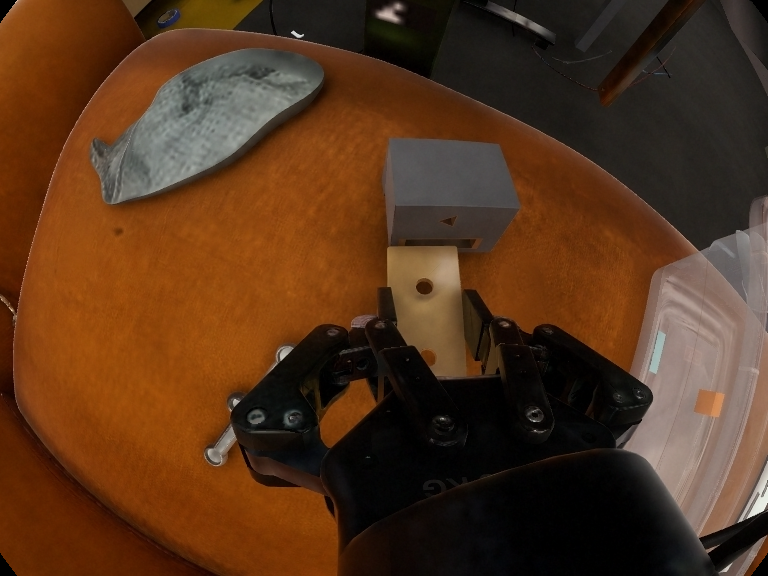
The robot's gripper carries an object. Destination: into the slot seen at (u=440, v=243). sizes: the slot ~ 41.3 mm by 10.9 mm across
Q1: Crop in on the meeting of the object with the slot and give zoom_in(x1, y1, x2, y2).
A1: zoom_in(290, 190, 490, 390)
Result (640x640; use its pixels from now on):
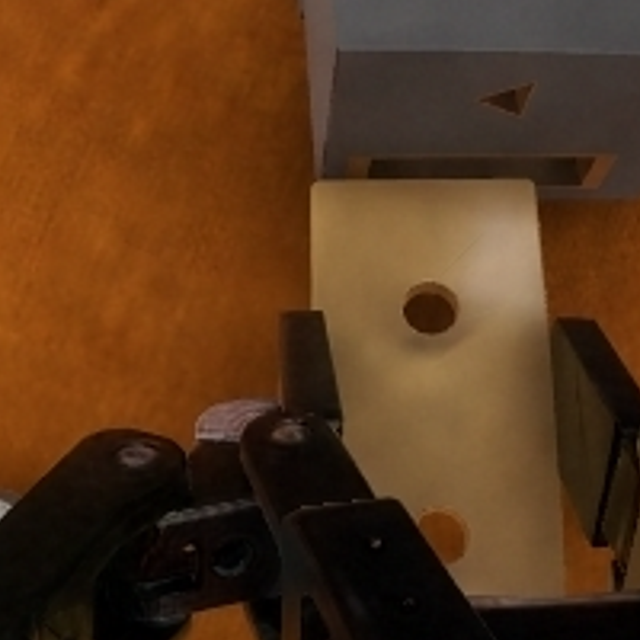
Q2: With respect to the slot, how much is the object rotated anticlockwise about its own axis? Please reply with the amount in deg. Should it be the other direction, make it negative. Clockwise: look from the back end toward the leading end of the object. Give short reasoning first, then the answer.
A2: Across its leading end, its midline runs from [311, 192] to [530, 189]
Matched to the slot, that would run from [311, 187] to [528, 194]
So it's rolled about 5° anticlockwise
So: 5
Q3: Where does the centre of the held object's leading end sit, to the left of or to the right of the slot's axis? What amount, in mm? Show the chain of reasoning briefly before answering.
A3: Leading end at [422, 190], slot at [481, 172]
Gap along the axis ≈ 1.6 mm
Pushed straight in, it lands at [421, 182]
Its miss has a component of 60.8 px to the left
Scale that way ≈ 5.52 px/mm
Offset = 60.8 / 5.52 = 11.0 mm
So: 11.0 mm left
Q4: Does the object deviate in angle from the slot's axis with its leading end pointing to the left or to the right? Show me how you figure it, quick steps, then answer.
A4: Leading end at [422, 190]
50 mm back along its center line: [434, 463]
If it were straight, that would be at [450, 461]
The difference has a component of 16.8 px to the left
At about 6.09 px/mm, that's 16.8 / 6.09 = 2.8 mm
Its back end leans asin(2.8 / 50) = 3° that way, so its leading end points to the right
So: right
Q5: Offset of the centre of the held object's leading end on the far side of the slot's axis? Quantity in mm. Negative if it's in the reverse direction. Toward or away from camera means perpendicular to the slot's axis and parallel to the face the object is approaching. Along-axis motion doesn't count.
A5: 0.9
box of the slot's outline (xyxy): [364, 157, 597, 188]
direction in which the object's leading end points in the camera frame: [0.00, -0.94, 0.35]
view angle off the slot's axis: 62 deg
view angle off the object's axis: 63 deg
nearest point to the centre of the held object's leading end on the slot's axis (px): [482, 180]
